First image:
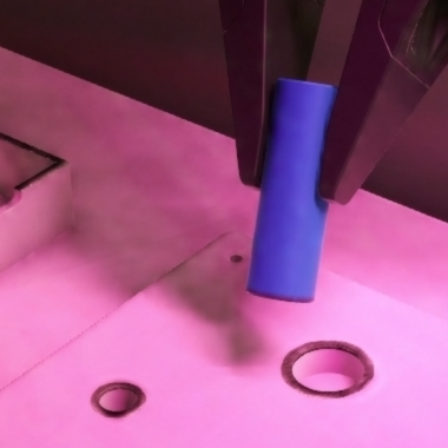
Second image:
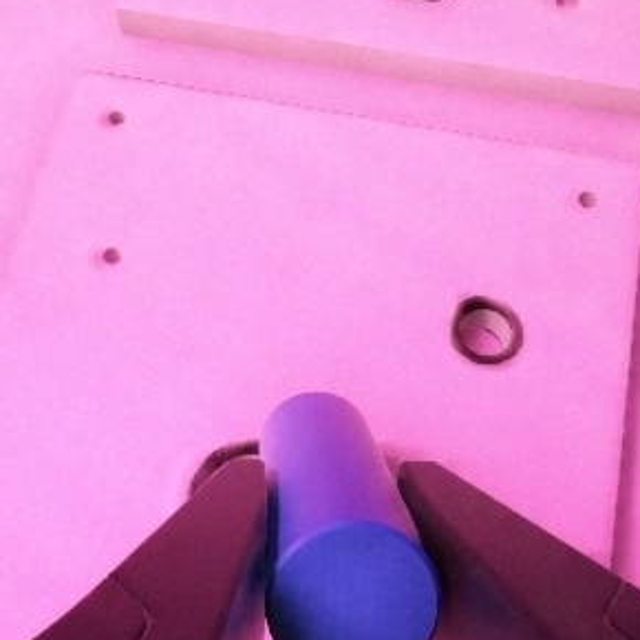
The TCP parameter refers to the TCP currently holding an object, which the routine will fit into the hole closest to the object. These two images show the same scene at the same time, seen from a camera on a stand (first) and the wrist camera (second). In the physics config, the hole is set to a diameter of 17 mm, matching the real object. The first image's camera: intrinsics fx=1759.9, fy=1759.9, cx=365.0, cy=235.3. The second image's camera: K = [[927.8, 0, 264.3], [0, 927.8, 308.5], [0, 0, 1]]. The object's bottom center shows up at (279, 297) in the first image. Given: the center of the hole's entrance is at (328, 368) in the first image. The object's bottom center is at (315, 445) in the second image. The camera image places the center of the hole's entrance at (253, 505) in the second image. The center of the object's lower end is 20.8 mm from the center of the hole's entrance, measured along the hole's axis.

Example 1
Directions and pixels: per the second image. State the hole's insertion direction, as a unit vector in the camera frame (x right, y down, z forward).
[0.06, 0.38, 0.92]

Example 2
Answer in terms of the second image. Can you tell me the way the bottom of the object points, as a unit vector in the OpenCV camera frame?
[-0.02, -0.15, 0.99]

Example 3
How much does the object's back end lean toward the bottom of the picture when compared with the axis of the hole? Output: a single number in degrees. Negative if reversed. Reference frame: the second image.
+31

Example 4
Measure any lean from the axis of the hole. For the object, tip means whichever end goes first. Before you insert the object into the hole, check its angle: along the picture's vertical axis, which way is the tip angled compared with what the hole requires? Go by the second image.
Up

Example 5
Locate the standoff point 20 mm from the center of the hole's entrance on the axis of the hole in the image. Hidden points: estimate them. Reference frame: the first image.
(328, 300)

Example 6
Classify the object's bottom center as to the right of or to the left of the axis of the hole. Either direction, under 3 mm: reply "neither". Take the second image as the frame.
right

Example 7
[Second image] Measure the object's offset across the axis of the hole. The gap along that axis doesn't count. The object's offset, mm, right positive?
10.3 mm

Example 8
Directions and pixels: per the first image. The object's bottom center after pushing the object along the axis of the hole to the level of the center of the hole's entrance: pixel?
(280, 368)

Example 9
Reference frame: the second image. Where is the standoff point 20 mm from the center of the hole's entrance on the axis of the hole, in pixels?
(243, 478)

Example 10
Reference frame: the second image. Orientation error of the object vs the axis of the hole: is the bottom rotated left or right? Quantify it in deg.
left, 4 degrees

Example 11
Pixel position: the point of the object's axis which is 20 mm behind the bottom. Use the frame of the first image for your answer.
(292, 211)

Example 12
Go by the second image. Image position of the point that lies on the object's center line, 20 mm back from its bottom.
(327, 493)

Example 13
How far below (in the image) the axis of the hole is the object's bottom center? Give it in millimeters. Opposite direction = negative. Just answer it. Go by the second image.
-4.4

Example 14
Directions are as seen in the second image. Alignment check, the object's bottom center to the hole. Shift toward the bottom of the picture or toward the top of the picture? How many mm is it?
down, 4.4 mm

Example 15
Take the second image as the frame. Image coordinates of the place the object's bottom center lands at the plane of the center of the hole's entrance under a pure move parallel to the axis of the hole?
(316, 477)
